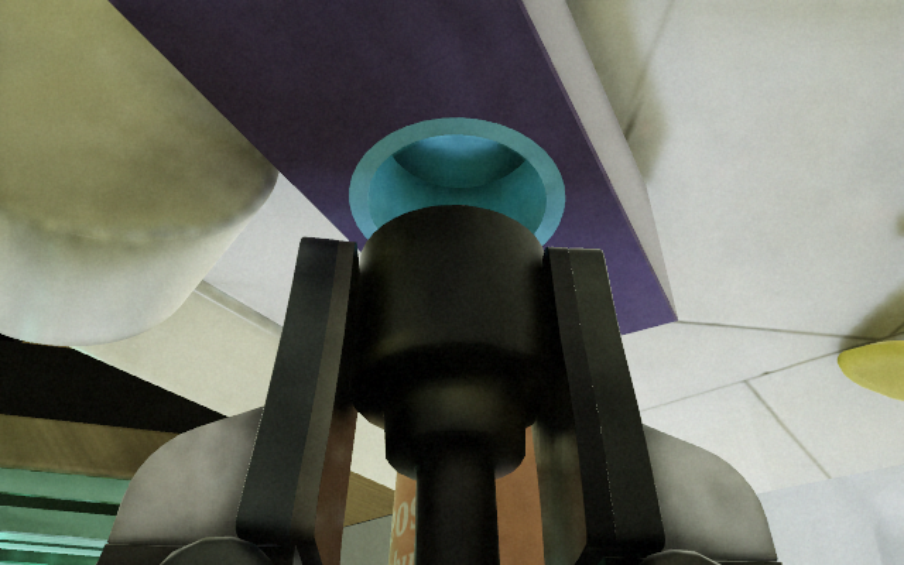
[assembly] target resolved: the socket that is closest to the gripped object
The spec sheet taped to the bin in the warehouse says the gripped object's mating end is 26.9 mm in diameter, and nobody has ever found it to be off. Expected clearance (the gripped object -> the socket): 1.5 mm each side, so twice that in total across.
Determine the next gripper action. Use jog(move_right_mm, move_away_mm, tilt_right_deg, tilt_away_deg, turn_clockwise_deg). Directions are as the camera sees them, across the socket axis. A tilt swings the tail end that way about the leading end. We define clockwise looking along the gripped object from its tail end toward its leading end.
jog(0.2, 4.3, -1, 1, 0)
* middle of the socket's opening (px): (456, 206)
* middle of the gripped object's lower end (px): (452, 269)
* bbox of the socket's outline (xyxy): [367, 134, 546, 264]
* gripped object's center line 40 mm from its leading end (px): (447, 562)
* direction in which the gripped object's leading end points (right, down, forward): [0.01, -0.77, 0.63]
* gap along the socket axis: 17 mm
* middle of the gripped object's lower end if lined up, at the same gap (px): (453, 287)
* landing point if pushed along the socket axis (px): (456, 187)
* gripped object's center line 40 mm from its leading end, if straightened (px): (440, 563)
